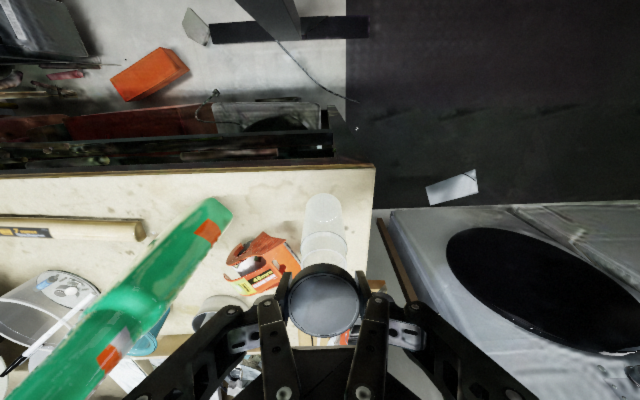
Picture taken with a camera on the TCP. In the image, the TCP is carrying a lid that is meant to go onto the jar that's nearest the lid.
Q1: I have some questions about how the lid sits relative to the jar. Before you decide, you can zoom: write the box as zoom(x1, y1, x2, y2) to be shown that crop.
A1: zoom(260, 200, 410, 350)
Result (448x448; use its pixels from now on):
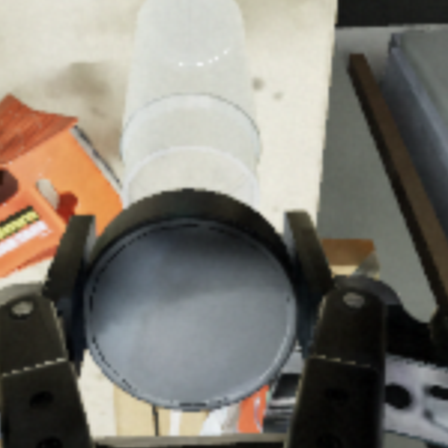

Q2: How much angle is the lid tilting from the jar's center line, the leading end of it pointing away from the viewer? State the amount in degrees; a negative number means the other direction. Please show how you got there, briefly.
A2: Leading end at (189, 284)
10 mm back along its center line: (189, 311)
If it were straight, that would be at (189, 321)
The difference has a component of 8.6 px toward the viewer
At about 2.85 px/mm, that's 8.6 / 2.85 = 3.0 mm
Its rear end leans asin(3.0 / 10) = 17° that way, so its leading end points away from the viewer
Answer: 17

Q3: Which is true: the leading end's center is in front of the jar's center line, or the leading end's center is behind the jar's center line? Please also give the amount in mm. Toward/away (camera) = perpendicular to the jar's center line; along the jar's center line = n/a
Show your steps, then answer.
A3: Leading end at (189, 284), jar at (190, 199)
Gap along the axis ≈ 33.2 mm
Pushed straight on, it lands at (189, 185)
Its miss has a component of 13.3 px toward the viewer
Scale that way ≈ 2.55 px/mm
Offset = 13.3 / 2.55 = 5.2 mm
Answer: In front, 5.2 mm

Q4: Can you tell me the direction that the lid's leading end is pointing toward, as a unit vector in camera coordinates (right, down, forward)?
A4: [0.02, -0.18, 0.98]

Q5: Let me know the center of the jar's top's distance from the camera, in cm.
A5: 19.8 cm
